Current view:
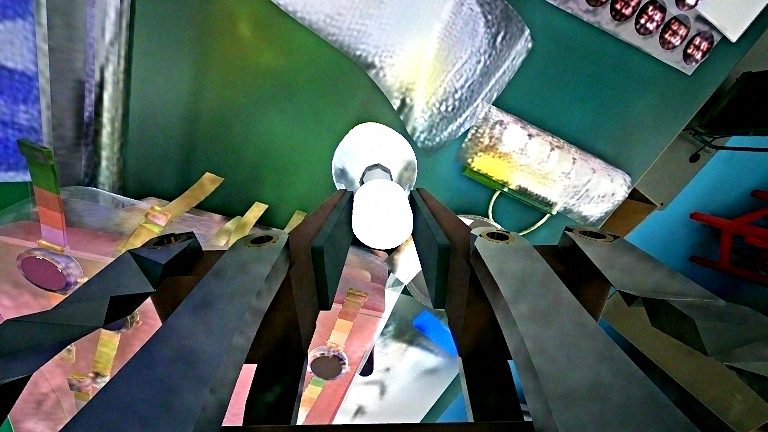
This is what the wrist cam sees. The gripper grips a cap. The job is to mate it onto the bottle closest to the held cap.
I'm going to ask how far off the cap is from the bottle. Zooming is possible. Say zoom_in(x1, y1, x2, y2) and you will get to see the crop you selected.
zoom_in(300, 140, 410, 250)
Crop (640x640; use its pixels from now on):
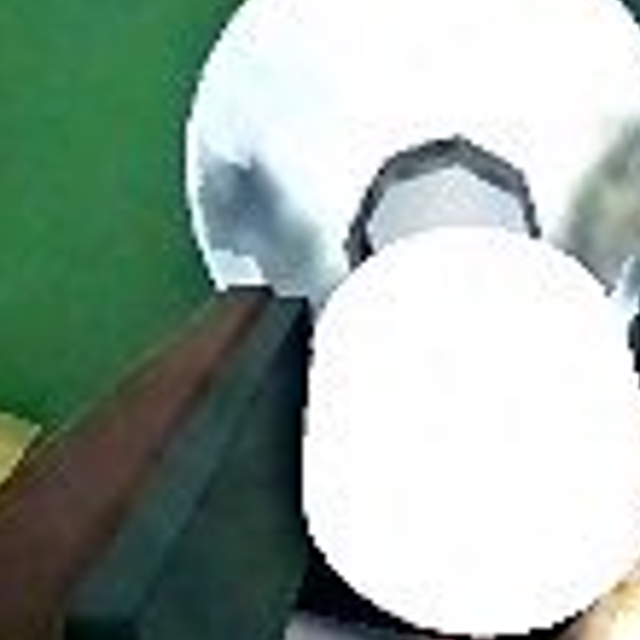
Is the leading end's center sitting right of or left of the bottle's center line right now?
Right
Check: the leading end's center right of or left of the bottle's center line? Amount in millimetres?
2 mm right
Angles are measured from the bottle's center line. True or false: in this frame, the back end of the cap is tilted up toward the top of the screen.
False
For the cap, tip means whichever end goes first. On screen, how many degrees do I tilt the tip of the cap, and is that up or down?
12°, down
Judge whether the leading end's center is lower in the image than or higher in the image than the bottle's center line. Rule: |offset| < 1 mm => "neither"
Lower
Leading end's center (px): (470, 376)
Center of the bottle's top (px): (446, 257)
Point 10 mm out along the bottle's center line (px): (445, 278)
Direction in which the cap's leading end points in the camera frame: [-0.02, -0.54, 0.84]
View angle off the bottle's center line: 12°
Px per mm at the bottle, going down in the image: 8.7
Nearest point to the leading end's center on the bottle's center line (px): (443, 347)
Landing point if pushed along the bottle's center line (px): (466, 280)
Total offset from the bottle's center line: 4 mm
